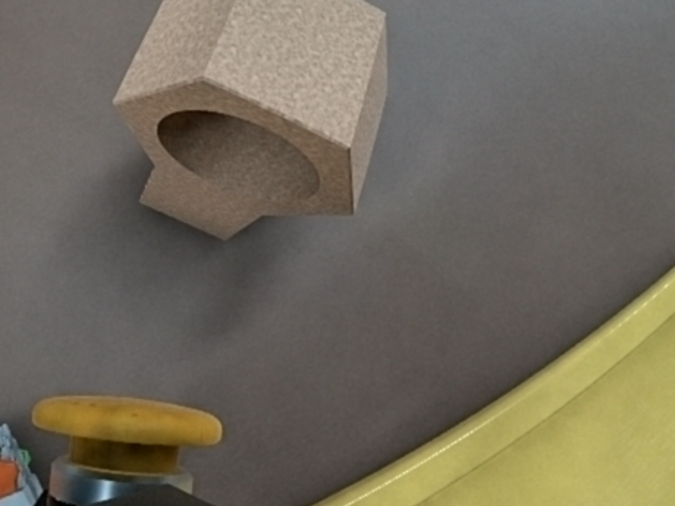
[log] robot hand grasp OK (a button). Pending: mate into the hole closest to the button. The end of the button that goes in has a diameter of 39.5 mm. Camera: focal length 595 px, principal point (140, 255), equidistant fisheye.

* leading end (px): (129, 398)
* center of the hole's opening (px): (237, 160)
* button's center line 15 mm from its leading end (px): (122, 468)
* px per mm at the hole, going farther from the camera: 1.6
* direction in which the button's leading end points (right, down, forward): [0.09, -0.97, 0.22]
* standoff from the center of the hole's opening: 64.6 mm
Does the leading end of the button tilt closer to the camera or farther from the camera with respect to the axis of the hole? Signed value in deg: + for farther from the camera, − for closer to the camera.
-0.7
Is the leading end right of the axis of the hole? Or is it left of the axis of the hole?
left
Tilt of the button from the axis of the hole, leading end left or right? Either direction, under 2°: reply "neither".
left
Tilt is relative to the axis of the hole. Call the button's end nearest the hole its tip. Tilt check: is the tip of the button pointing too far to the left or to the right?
left
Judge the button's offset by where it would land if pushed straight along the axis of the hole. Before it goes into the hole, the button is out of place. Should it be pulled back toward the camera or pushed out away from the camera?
Pushed out
